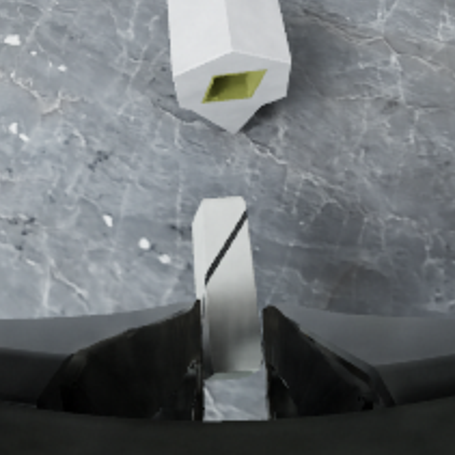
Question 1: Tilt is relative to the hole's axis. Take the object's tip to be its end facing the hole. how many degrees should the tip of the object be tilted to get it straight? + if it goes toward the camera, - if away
+13°
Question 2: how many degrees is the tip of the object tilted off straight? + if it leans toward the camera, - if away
-13°
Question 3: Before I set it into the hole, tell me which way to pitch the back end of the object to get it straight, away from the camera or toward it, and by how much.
Away from the camera by 13°
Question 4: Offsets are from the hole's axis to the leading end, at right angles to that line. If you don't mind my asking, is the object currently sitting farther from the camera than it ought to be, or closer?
closer
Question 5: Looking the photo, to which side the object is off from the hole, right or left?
Left
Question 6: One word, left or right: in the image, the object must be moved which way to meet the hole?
right
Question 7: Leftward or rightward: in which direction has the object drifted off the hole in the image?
Leftward
